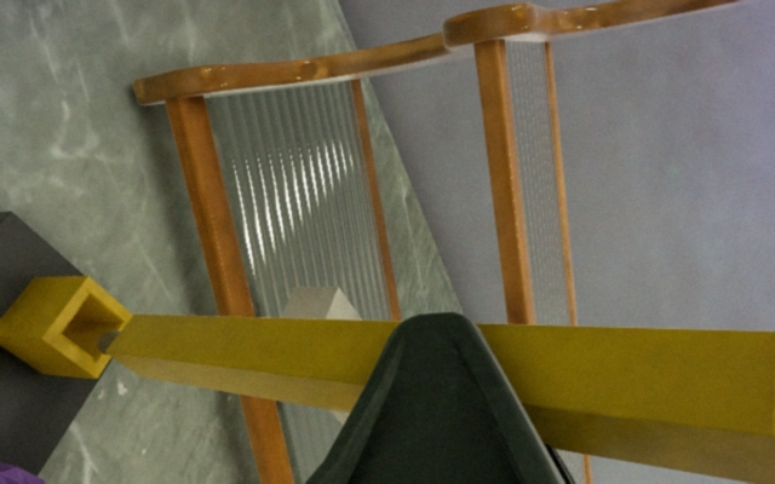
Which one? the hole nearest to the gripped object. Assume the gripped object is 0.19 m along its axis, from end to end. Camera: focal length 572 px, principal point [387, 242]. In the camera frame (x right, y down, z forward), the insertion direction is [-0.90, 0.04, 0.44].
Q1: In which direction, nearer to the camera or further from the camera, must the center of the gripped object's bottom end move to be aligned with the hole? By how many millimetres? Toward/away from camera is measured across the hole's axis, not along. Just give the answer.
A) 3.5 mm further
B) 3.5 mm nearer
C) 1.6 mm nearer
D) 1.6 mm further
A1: A
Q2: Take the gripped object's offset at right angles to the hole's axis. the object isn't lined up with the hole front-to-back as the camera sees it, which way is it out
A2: forward, toward the camera
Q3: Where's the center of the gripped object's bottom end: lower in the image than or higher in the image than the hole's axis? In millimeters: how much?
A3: Lower, 4.7 mm
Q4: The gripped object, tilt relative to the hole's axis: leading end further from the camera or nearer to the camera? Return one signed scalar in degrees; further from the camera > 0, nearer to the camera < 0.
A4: 14.0
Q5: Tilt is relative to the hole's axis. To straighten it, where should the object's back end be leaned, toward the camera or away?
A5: It should be leaned away from the camera.
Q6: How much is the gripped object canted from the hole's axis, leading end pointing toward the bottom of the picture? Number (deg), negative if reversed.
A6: -1.0
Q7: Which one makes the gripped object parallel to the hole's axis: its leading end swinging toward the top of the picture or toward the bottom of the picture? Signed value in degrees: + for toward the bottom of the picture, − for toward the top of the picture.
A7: 1.0
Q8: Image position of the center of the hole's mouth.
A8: [93, 327]
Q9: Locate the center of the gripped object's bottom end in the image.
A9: [105, 342]
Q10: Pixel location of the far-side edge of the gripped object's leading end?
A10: [115, 342]
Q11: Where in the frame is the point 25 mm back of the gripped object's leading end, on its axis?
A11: [141, 345]
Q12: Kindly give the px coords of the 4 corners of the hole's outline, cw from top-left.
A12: [90, 293], [122, 321], [95, 361], [60, 334]
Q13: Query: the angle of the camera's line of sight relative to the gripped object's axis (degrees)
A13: 23.8 deg
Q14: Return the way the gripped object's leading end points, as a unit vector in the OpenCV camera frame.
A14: [-0.76, 0.07, 0.65]
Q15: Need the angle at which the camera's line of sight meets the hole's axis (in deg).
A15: 36.6 deg
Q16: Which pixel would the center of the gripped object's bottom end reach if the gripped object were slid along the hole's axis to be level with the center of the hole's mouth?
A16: [82, 340]
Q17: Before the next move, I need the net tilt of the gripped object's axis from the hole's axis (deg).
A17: 14.0 deg
